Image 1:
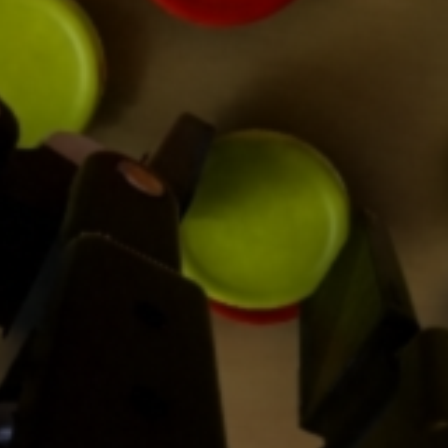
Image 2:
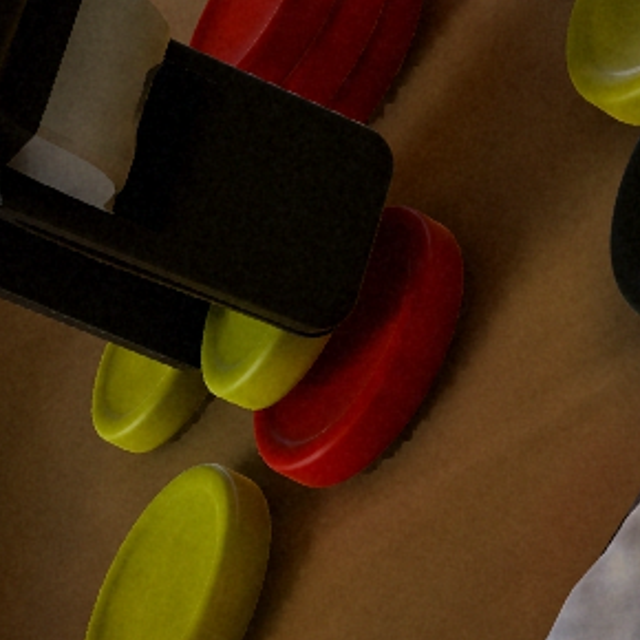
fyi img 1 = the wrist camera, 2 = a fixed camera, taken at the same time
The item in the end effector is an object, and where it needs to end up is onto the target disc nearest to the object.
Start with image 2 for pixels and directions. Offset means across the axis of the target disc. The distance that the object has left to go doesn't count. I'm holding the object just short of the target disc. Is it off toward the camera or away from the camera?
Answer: It's off away from the camera.
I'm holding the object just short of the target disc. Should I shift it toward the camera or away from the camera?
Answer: I should shift it toward the camera.
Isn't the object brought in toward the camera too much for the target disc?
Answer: No
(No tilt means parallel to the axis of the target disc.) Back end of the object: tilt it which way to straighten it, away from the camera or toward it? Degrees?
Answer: Toward the camera, 4°
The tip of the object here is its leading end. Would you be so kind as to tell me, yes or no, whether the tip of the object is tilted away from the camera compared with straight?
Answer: No
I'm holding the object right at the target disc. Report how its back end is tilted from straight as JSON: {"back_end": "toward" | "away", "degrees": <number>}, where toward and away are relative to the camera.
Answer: {"back_end": "away", "degrees": 4}
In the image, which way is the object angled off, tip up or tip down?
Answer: Tip up
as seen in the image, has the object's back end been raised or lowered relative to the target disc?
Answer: it's been lowered.
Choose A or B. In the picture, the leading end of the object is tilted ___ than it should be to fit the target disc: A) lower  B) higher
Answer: B
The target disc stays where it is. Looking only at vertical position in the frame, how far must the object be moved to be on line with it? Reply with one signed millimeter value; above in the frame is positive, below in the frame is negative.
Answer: -4.1 mm
